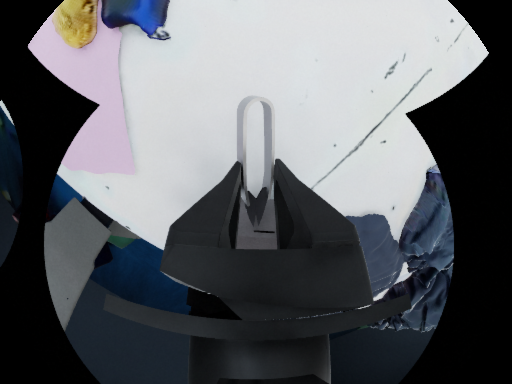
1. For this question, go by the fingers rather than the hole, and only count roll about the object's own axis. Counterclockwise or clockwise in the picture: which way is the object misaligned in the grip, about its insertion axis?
counterclockwise
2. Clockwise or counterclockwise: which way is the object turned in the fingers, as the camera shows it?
counterclockwise
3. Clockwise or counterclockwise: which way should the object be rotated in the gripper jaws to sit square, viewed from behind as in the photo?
Clockwise
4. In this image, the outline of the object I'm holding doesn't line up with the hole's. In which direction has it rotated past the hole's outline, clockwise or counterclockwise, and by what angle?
Counterclockwise, 26.7°.
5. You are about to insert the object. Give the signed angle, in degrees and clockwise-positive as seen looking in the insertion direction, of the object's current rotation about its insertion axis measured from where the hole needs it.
-26.7°
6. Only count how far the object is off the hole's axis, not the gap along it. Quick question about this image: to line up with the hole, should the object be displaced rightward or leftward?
It should be displaced rightward.
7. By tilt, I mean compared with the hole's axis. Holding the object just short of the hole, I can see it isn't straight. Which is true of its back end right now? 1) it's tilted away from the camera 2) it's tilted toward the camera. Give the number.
2
